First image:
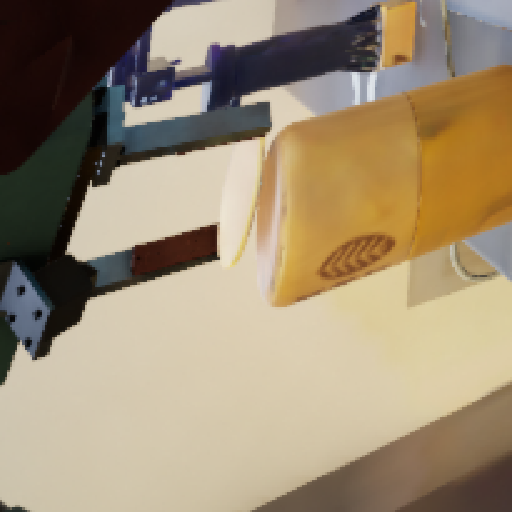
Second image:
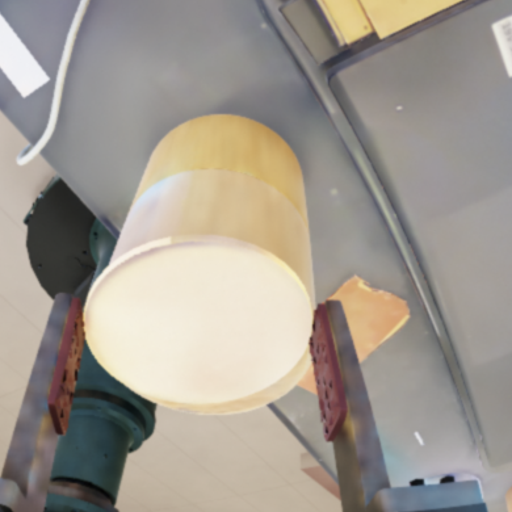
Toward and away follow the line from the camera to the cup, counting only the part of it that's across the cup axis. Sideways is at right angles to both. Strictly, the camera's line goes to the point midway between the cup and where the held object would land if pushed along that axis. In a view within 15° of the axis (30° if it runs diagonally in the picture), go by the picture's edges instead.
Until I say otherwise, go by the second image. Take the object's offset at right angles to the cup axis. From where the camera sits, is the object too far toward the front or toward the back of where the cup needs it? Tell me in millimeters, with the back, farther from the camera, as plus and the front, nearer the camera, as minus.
-25.0 mm
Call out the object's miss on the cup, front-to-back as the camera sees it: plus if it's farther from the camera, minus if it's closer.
-25.0 mm
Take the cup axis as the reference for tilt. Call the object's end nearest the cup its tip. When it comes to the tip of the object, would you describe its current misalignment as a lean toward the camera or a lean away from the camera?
Away
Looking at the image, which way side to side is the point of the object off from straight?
Left
